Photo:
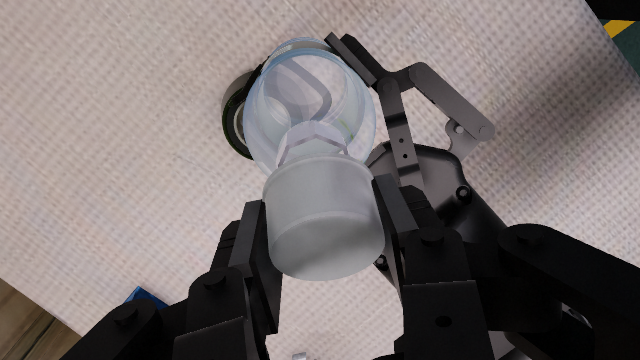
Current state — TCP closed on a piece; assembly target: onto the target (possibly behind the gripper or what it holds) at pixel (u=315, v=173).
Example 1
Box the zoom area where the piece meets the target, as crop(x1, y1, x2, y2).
crop(220, 50, 440, 270)
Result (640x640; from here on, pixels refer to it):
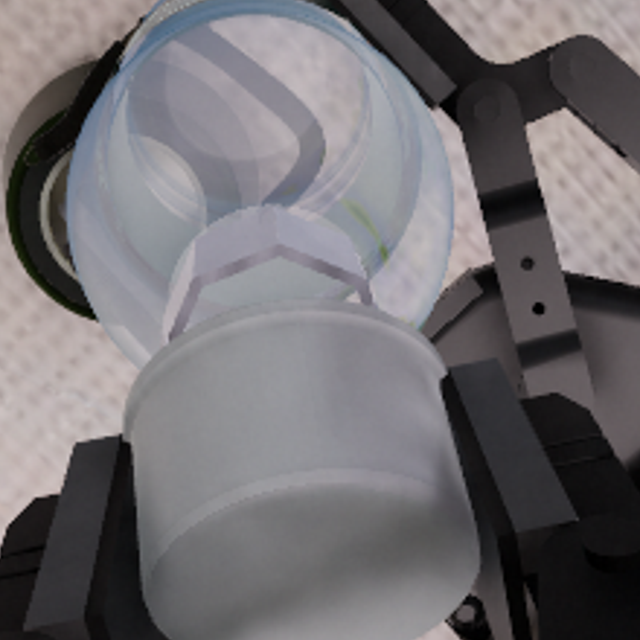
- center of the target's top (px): (278, 359)
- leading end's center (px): (287, 414)
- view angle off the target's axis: 20°
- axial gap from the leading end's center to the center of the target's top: 1.52 cm
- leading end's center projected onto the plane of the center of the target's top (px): (281, 363)
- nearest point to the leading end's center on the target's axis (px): (284, 410)
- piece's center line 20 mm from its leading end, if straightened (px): (297, 499)

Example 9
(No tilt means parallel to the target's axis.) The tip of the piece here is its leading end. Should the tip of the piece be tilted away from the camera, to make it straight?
Yes

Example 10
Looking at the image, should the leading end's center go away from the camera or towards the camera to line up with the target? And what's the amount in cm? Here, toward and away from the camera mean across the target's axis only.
towards, 0.05 cm
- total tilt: 27°
